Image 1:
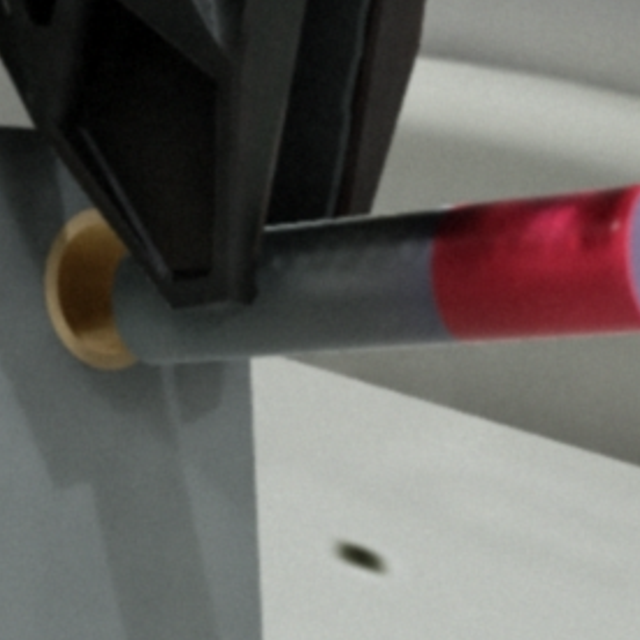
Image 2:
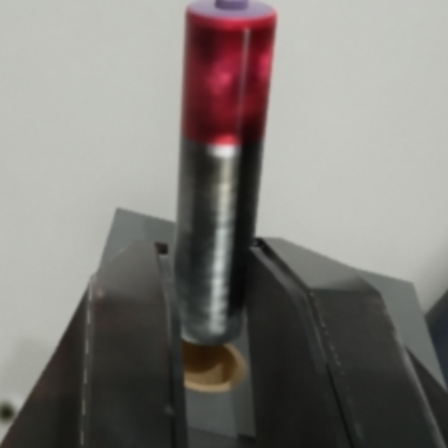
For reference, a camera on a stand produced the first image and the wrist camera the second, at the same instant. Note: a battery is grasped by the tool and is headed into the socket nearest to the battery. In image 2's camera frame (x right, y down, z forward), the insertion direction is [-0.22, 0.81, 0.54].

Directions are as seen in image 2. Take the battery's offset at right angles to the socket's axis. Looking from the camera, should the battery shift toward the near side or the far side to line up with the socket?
Near side
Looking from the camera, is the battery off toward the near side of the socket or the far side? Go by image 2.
Far side
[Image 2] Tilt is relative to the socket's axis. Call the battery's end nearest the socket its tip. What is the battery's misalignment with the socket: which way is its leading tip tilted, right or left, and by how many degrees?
Right, 12 degrees
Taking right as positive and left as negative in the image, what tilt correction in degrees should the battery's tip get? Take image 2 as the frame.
-12°
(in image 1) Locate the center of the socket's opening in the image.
(107, 288)
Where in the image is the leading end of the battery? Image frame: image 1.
(141, 303)
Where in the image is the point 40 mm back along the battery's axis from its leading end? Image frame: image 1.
(612, 261)
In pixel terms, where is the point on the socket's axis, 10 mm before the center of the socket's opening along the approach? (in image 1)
(190, 278)
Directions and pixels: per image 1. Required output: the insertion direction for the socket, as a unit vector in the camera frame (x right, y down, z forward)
[-0.57, 0.05, 0.82]
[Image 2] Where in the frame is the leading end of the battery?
(208, 327)
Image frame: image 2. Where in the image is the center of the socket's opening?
(198, 358)
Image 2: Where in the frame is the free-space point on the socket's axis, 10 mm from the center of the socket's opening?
(217, 300)
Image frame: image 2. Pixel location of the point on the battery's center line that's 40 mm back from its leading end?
(229, 36)
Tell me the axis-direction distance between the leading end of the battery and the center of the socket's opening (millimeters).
4.3 mm
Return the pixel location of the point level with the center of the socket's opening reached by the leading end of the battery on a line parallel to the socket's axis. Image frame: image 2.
(200, 351)
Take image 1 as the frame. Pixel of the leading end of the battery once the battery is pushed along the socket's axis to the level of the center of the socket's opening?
(107, 307)
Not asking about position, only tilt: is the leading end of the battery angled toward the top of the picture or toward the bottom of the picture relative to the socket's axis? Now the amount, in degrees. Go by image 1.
up, 1 degree
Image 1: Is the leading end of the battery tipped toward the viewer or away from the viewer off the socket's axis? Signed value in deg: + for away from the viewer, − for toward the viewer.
-12
